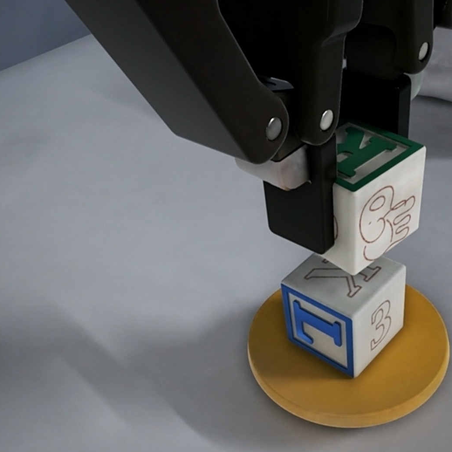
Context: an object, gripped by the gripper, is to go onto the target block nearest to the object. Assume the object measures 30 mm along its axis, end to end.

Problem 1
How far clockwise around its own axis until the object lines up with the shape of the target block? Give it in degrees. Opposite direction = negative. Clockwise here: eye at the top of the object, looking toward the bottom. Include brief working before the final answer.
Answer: Across its bottom, its midline runs from [316, 213] to [387, 253]
Matched to the target block, that would run from [312, 215] to [391, 250]
So it's rolled about 7° clockwise
=> -7

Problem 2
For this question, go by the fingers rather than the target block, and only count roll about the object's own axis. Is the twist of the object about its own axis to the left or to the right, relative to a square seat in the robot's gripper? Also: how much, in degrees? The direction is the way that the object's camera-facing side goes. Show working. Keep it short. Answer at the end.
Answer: Across its bottom, its midline runs from [316, 213] to [387, 253]
Square in the fingers, that would run from [313, 215] to [391, 250]
So it's rolled about 7° to the left
=> Left, 7°

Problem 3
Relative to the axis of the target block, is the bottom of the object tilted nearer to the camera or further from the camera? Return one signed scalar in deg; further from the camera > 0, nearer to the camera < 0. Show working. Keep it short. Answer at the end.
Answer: Bottom at [350, 232]
30 mm back along its center line: [350, 150]
If it were straight, that would be at [348, 149]
The difference has a component of 1.0 px nearer to the camera
At about 1.82 px/mm, that's 1.0 / 1.82 = 0.5 mm
Its top leans asin(0.5 / 30) = 1° that way, so its bottom points further from the camera
=> +1

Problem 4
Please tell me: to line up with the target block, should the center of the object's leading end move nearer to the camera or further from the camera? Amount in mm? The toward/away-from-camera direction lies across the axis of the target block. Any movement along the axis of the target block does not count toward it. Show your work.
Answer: Bottom at [350, 232], target block at [342, 272]
Gap along the axis ≈ 14.5 mm
Pushed straight on, it lands at [351, 265]
Its miss has a component of 6.6 px further from the camera
Scale that way ≈ 2.01 px/mm
Offset = 6.6 / 2.01 = 3.3 mm
=> Nearer, 3.3 mm

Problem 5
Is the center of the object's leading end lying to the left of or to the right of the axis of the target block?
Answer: Right

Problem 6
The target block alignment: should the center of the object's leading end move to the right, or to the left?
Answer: Left

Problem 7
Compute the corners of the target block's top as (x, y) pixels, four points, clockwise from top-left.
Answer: [278, 281], [333, 233], [407, 264], [353, 319]

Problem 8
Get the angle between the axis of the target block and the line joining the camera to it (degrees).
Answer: 48°

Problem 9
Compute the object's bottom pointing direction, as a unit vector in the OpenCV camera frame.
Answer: [0.13, 0.73, 0.67]

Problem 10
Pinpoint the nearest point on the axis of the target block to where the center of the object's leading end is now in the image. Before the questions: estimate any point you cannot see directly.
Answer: [341, 239]
